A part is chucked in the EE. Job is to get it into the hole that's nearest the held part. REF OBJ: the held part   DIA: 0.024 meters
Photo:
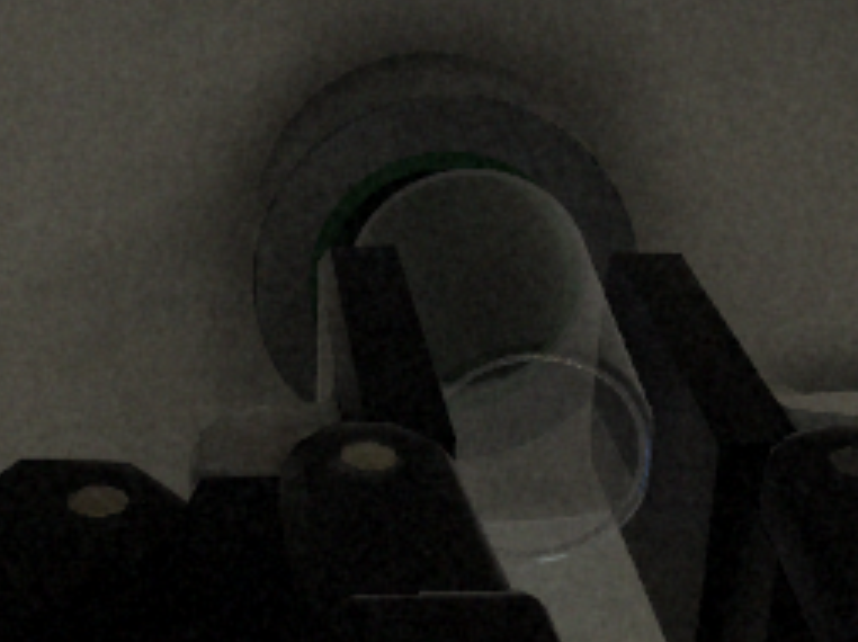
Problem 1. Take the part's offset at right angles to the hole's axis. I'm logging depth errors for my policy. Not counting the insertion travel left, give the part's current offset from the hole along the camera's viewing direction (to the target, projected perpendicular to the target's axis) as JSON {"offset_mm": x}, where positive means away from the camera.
{"offset_mm": -4.4}

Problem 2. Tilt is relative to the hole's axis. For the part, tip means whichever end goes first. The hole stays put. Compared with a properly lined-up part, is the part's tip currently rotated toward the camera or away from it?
The tip is rotated 8.0° toward the camera.

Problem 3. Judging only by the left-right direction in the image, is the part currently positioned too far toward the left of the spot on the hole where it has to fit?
No

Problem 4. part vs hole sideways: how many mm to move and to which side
2.1 mm, left
